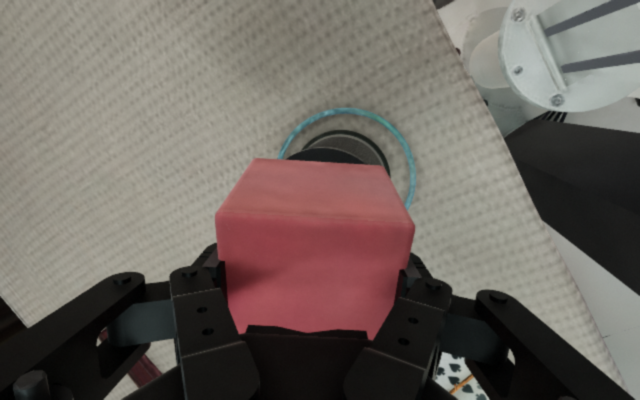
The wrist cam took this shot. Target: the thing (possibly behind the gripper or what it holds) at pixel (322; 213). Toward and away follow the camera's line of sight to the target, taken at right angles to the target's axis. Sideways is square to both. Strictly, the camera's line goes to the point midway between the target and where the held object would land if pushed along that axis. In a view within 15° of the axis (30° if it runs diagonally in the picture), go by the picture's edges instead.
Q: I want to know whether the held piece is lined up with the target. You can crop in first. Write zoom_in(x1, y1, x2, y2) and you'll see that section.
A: zoom_in(210, 40, 510, 340)
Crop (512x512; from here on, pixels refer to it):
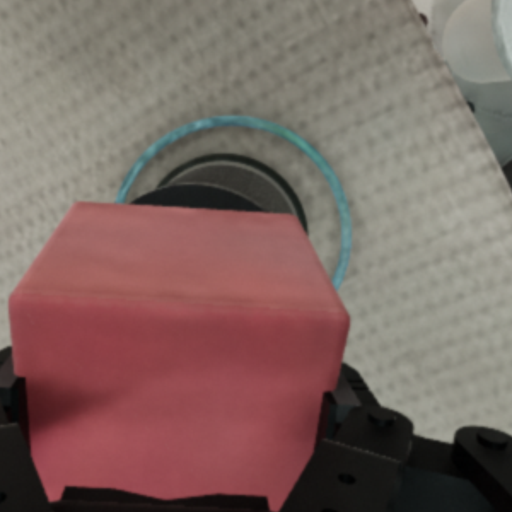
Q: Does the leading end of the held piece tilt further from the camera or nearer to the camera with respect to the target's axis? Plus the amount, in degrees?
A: Nearer, 1°
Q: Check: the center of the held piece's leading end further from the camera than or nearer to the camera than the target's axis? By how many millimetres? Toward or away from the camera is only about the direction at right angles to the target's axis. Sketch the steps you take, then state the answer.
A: Leading end at x=176, y=306, target at x=192, y=295
Gap along the axis ≈ 29.1 mm
Pushed straight on, it lands at x=192, y=280
Its miss has a component of 13.0 px nearer to the camera
Scale that way ≈ 2.46 px/mm
Offset = 13.0 / 2.46 = 5.3 mm
=> Nearer, 5.3 mm
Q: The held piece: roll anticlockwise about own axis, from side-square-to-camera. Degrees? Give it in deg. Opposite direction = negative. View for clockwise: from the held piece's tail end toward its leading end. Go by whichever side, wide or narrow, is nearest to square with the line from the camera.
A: -1
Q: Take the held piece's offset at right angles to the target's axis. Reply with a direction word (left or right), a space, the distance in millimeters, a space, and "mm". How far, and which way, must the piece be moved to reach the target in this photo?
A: right 3.0 mm
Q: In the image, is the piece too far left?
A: Yes
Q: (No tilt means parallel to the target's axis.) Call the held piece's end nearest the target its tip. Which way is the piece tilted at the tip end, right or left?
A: Left
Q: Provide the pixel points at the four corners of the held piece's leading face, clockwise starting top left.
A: x=74, y=194, x=298, y=214, x=266, y=403, x=71, y=387
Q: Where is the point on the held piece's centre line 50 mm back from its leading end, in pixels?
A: x=171, y=394
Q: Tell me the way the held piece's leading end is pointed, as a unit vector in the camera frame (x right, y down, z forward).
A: [0.01, -0.39, 0.92]
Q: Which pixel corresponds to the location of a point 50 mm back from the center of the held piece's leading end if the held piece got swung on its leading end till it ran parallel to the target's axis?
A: x=136, y=374
